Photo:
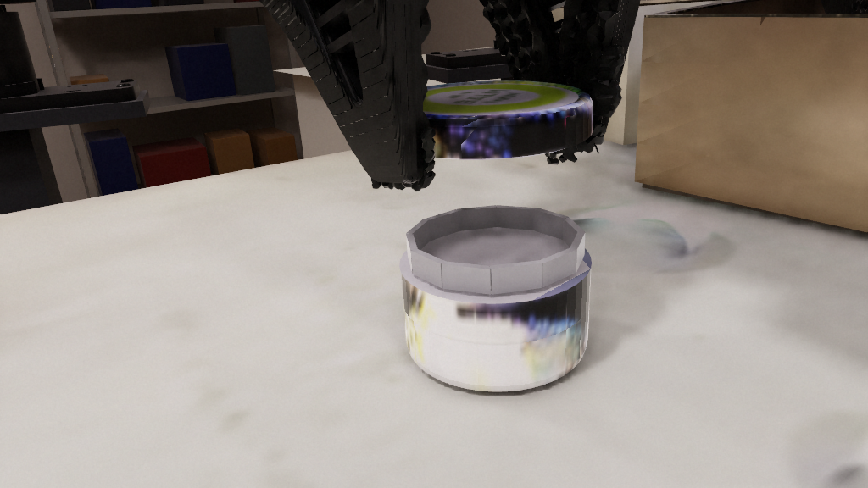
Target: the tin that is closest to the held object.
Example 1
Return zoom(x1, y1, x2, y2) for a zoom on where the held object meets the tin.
zoom(300, 0, 680, 380)
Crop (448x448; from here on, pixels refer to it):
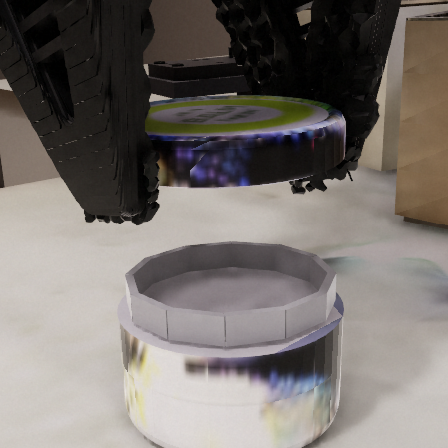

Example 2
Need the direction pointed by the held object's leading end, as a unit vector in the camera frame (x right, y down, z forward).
[0.05, 0.92, 0.38]

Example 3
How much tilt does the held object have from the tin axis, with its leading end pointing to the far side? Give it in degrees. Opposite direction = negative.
+1

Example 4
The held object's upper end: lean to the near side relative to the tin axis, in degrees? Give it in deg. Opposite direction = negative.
+1

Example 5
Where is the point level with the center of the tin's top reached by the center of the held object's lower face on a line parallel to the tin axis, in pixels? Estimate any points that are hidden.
(220, 269)

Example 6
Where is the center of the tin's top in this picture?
(228, 273)

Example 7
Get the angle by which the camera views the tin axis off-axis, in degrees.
69

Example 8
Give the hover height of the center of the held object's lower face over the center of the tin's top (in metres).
0.0197

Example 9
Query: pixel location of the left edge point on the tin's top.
(124, 276)

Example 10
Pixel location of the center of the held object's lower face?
(217, 156)

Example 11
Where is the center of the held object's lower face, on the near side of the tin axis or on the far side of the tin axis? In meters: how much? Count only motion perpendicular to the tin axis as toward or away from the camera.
0.0021 m to the far side

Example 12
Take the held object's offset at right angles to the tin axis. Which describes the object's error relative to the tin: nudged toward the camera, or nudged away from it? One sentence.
It's nudged away from the camera.

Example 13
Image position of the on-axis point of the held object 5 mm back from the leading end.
(217, 125)

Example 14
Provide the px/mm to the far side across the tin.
2.1

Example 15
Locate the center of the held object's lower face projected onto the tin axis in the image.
(226, 158)

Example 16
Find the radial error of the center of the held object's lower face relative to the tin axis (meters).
0.0025
